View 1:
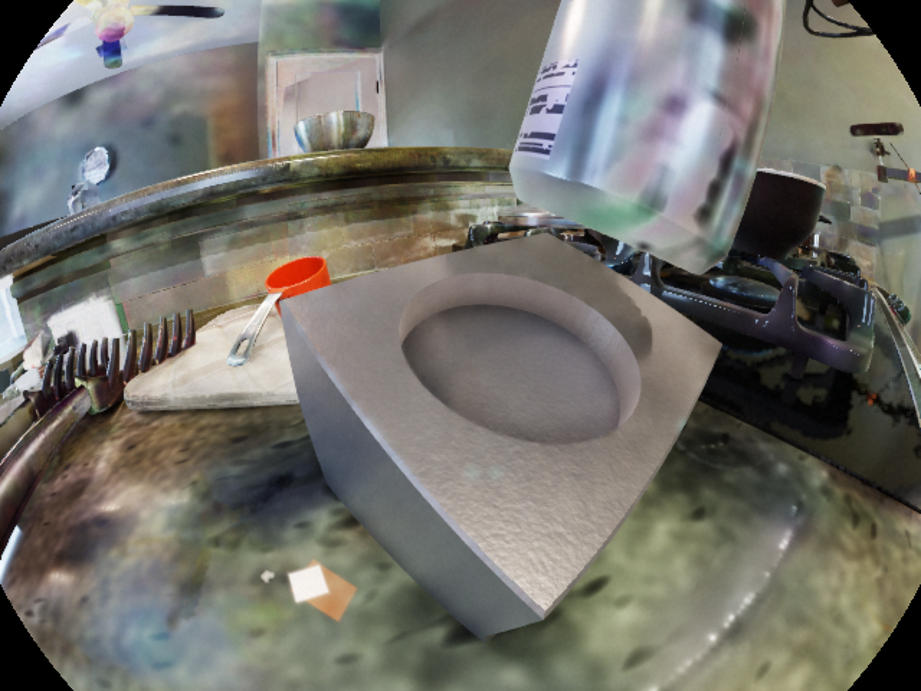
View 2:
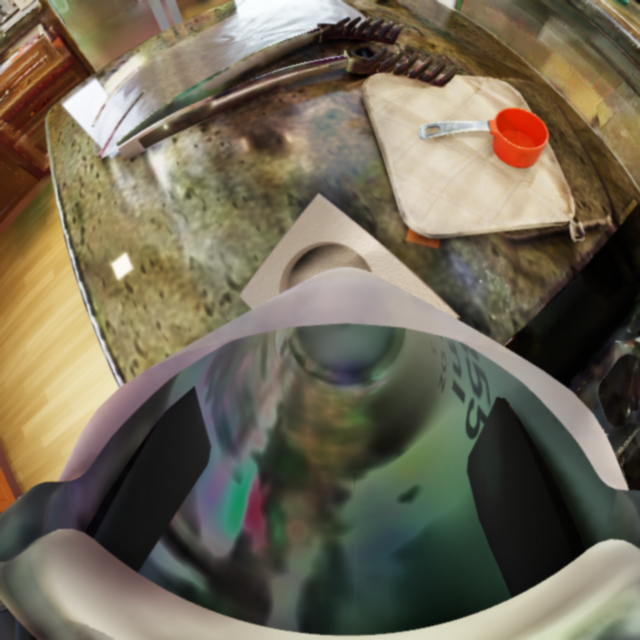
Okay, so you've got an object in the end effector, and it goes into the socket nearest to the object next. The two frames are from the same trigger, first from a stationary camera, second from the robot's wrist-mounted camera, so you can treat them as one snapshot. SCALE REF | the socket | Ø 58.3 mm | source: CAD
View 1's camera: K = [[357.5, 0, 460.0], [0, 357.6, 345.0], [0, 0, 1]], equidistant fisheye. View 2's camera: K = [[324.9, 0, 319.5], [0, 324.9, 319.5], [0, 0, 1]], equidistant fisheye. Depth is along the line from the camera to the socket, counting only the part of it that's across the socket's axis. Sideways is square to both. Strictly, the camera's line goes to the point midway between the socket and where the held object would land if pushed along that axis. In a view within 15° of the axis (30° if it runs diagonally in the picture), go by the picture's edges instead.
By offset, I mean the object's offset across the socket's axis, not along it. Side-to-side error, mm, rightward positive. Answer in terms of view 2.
17.5 mm
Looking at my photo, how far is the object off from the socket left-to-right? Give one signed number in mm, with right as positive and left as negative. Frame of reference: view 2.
+17.5 mm
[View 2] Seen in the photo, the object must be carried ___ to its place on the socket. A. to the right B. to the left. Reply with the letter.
B
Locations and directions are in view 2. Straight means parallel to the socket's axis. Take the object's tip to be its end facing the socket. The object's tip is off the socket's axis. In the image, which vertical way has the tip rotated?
Up
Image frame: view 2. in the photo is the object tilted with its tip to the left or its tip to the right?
left
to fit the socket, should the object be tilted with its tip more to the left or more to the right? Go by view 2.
right
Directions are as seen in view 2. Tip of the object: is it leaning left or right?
Left.
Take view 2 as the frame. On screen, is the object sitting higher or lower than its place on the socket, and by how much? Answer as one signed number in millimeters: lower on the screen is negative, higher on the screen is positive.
-15.7 mm
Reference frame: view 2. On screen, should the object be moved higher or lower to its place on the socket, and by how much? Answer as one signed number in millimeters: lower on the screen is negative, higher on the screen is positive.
+15.7 mm
